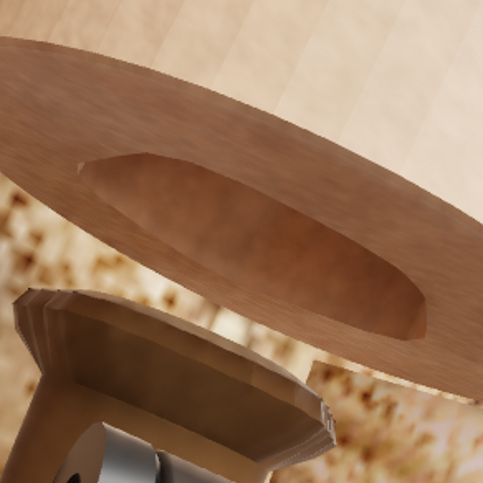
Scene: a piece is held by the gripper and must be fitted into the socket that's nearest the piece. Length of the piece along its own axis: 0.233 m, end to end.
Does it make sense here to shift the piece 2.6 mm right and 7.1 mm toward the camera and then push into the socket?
Not yet. Swing the piece's rear end 3 deg left, pivoting on its leading end. Then make that move, and slide it straight in.
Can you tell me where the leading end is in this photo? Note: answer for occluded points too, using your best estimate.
(193, 331)
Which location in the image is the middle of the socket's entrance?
(254, 248)
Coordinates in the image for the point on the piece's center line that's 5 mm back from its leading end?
(180, 362)
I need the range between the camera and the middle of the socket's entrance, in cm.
18.1 cm
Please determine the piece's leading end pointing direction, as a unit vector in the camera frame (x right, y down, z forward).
[0.40, -0.91, 0.10]
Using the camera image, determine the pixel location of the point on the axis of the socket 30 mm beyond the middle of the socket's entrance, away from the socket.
(163, 436)
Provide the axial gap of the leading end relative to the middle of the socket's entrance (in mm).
13.6 mm
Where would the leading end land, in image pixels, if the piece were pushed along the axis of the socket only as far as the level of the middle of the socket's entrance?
(233, 250)
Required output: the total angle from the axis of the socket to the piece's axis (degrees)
3 deg
